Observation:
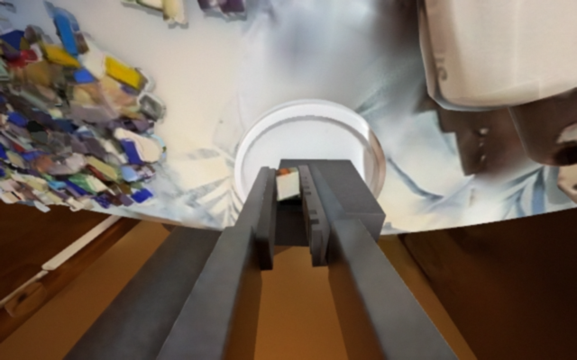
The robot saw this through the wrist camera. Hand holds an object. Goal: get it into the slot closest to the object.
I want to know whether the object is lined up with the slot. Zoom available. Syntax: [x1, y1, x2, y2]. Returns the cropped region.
[250, 130, 350, 230]
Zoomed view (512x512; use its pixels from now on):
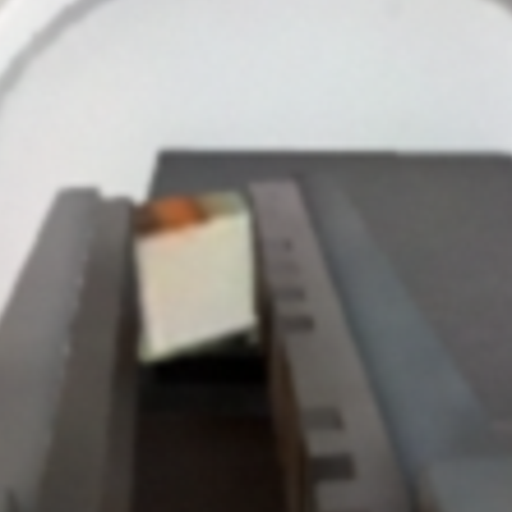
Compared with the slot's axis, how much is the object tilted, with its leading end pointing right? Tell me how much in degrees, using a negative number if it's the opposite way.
0
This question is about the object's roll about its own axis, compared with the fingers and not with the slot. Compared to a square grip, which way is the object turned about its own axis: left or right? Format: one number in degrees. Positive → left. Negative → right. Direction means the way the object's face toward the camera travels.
-15
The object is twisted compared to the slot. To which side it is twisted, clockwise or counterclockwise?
Counterclockwise
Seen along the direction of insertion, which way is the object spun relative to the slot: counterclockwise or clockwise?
It's spun counterclockwise.
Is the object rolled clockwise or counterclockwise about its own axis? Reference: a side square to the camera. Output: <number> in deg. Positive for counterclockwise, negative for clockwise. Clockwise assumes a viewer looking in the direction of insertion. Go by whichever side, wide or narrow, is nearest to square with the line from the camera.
16
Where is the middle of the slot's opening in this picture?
(216, 369)
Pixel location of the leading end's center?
(198, 340)
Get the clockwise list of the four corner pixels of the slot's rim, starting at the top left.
(154, 353), (280, 356), (281, 385), (149, 382)
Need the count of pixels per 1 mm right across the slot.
10.4
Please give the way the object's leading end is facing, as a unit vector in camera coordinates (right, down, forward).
[0.01, 0.88, 0.48]
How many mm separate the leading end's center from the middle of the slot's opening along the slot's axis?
3.7 mm
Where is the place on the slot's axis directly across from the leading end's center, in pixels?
(216, 337)
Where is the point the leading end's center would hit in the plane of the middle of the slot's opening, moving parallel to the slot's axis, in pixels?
(198, 372)
